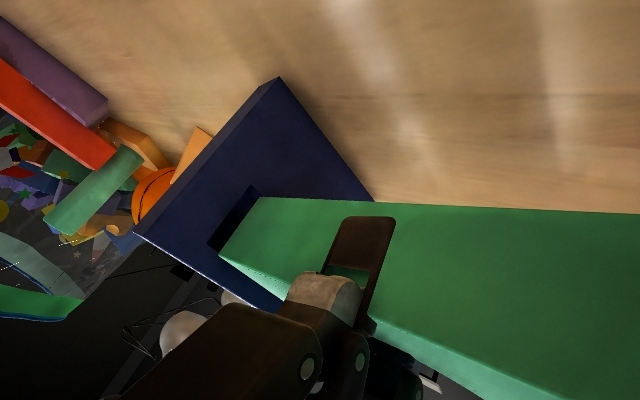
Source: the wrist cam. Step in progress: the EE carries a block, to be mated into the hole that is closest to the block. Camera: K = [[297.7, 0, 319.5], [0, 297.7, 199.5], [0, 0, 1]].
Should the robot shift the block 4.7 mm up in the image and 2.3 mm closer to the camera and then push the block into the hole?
Yes. It's already straight, so go ahead.
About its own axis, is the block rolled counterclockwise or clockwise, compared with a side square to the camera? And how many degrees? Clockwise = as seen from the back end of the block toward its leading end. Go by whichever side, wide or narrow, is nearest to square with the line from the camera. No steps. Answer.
18 deg clockwise
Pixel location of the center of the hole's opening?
(275, 249)
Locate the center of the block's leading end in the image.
(283, 260)
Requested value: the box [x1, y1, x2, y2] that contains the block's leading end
[216, 196, 331, 315]
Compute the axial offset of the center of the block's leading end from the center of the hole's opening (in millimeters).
7.7
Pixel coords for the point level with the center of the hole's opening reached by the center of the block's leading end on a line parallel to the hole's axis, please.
(275, 258)
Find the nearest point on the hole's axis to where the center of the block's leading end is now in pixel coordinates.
(282, 251)
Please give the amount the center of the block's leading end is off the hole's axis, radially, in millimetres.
5.3
